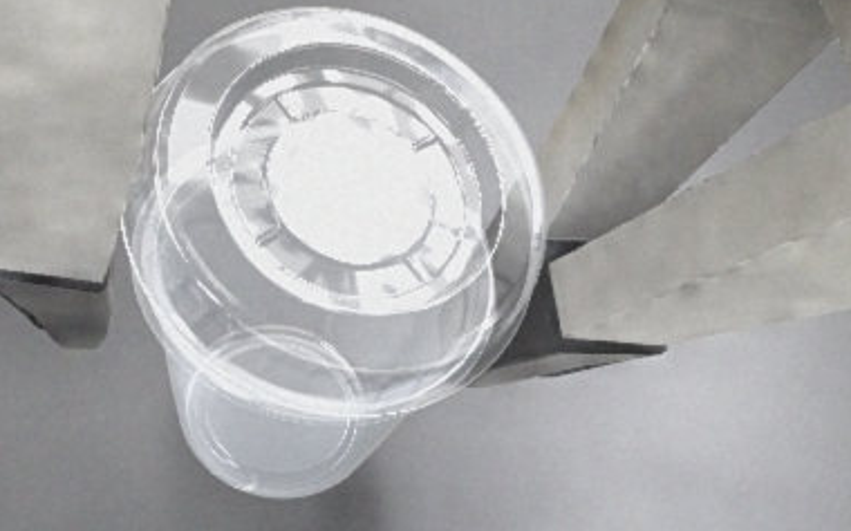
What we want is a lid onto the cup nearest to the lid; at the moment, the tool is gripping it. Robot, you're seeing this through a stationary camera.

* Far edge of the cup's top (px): (356, 127)
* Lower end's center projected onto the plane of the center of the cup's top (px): (319, 271)

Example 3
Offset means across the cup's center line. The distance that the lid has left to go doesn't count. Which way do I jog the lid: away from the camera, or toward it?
away

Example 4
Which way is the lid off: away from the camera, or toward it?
toward

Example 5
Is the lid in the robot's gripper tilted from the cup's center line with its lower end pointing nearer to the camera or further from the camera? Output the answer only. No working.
Further

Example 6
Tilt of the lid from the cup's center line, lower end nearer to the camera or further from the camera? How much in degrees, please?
Further, 9°

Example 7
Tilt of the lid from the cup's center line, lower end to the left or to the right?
Left

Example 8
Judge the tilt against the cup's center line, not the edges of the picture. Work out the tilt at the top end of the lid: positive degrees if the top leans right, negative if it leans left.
+9°
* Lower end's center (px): (337, 207)
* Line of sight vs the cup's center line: 39°
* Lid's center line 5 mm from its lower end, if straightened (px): (346, 176)
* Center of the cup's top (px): (320, 254)
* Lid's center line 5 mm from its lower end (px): (351, 184)
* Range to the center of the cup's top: 14.1 cm
